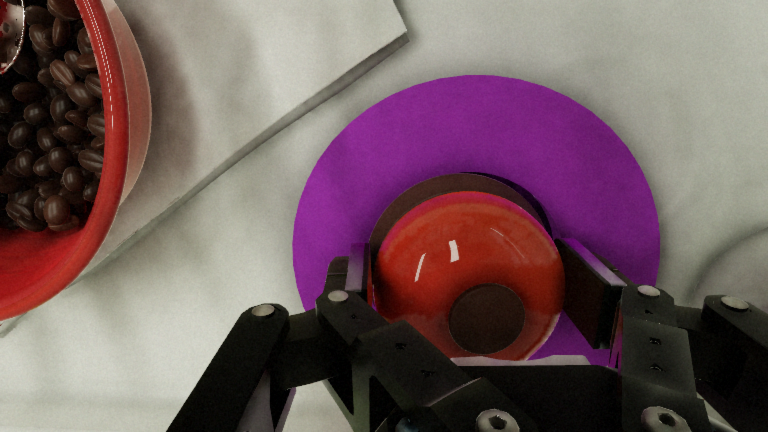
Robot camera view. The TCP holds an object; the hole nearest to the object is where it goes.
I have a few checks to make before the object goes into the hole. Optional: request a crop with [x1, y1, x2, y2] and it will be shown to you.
[290, 42, 680, 432]
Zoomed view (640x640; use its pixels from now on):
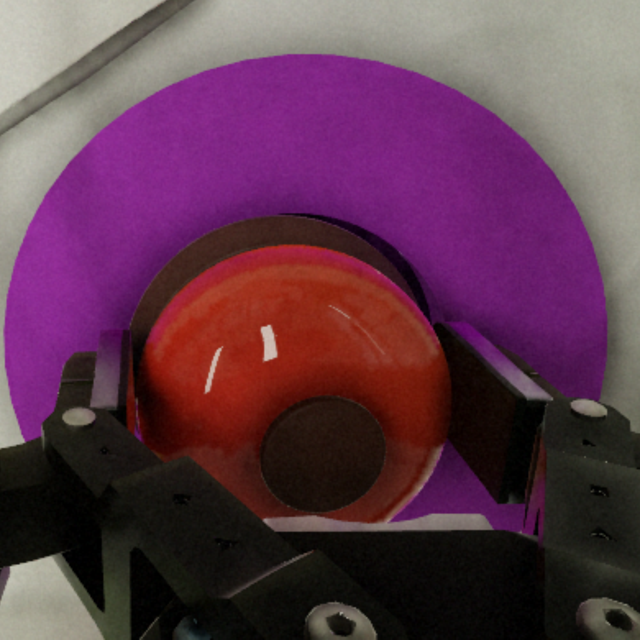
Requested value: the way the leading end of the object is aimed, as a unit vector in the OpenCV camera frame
[-0.04, -0.26, 0.97]
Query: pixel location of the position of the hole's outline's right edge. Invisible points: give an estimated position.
[448, 340]
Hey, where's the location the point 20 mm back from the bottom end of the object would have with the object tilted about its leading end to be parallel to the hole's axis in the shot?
[276, 398]
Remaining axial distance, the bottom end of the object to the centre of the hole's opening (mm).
4 mm
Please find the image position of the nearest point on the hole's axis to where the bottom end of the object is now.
[292, 370]
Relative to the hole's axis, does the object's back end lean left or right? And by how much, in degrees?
8 degrees right
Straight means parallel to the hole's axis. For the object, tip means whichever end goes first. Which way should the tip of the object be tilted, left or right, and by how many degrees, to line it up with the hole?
Right, 8 degrees
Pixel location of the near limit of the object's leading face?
[247, 217]
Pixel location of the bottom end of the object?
[272, 364]
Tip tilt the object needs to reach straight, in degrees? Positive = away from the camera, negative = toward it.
+2°
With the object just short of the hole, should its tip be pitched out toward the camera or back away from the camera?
Back away from the camera
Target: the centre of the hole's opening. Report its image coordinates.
[291, 364]
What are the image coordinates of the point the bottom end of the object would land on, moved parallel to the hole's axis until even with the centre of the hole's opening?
[271, 358]
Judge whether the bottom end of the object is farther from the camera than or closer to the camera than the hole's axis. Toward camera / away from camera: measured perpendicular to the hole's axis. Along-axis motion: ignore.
closer
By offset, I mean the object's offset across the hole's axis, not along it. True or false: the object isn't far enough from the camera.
True
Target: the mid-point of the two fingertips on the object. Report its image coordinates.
[274, 354]
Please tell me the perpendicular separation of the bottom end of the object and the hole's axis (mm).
5
